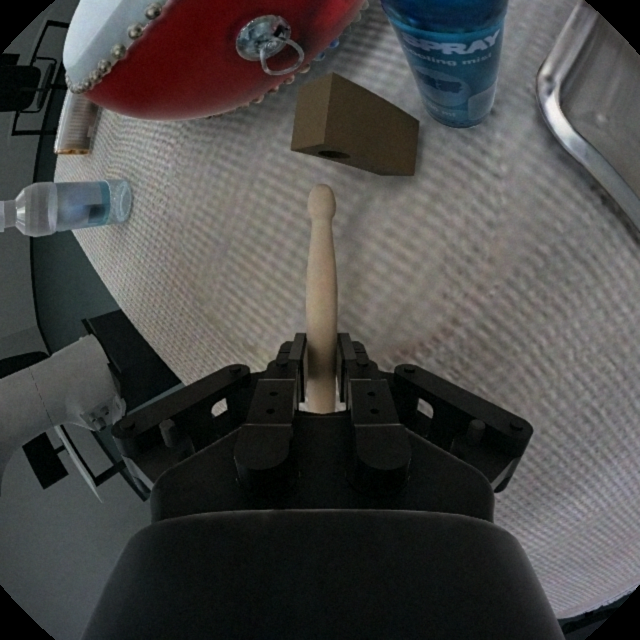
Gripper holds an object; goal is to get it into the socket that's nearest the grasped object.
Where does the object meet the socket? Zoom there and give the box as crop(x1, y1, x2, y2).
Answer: crop(240, 90, 440, 290)
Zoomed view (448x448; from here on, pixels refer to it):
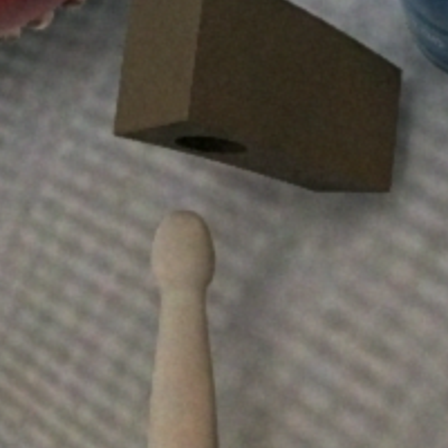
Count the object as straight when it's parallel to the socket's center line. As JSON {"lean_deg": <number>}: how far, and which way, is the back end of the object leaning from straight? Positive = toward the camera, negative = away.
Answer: {"lean_deg": 4}
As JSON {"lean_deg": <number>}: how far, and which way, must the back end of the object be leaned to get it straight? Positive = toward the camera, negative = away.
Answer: {"lean_deg": -4}
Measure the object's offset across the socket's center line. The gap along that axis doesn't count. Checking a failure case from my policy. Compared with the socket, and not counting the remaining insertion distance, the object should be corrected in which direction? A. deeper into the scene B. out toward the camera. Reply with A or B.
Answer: B
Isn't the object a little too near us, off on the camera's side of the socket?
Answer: No
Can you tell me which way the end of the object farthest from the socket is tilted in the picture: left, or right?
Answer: Right
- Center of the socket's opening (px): (211, 145)
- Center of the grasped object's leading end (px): (183, 210)
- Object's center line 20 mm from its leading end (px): (183, 303)
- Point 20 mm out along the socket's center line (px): (199, 240)
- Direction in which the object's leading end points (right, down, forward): [0.00, -0.96, -0.28]
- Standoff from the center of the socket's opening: 13.3 mm
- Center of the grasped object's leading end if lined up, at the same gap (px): (203, 208)
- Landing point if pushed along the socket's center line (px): (190, 151)
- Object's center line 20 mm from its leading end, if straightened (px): (172, 302)
